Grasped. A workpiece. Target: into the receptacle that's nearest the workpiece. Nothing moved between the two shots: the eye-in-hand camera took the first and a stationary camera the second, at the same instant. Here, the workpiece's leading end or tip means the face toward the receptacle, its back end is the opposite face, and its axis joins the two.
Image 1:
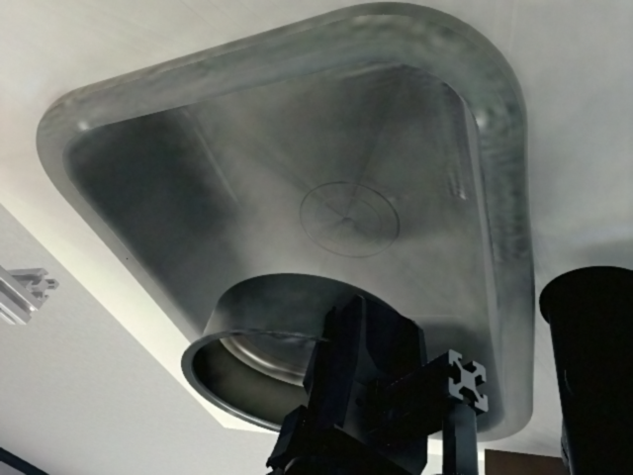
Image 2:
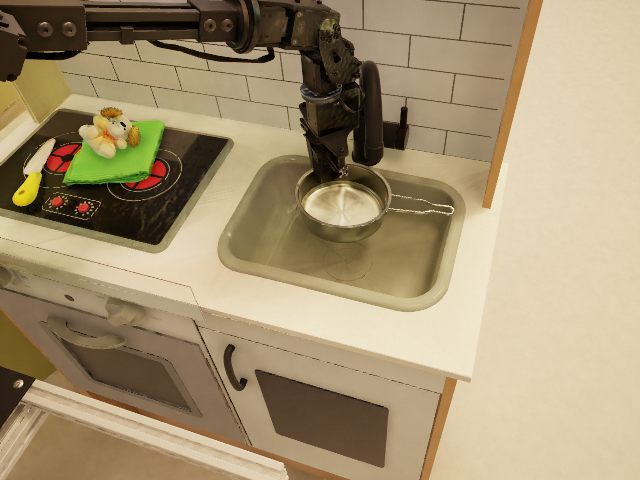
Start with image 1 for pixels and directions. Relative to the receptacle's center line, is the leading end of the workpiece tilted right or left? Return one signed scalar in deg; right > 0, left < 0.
-4
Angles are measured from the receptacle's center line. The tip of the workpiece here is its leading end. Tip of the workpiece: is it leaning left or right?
Left.
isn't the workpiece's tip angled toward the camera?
yes
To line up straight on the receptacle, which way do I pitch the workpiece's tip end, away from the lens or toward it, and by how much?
Away from the lens, 2°
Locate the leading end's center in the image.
(313, 332)
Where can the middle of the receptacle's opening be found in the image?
(315, 318)
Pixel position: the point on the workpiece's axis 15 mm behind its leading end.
(307, 363)
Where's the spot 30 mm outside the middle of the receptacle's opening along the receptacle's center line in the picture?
(298, 376)
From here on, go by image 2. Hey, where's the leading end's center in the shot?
(342, 213)
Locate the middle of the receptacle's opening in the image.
(342, 220)
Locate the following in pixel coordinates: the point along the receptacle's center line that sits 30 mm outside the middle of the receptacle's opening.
(341, 200)
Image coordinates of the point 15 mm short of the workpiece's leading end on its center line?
(342, 202)
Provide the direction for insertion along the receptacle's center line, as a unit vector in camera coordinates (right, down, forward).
[0.07, 0.65, 0.76]
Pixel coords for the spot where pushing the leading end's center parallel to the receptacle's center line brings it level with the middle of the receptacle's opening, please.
(342, 218)
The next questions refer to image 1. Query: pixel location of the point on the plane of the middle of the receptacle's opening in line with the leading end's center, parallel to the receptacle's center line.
(318, 316)
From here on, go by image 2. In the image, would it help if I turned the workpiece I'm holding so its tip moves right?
Yes
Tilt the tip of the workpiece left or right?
Right
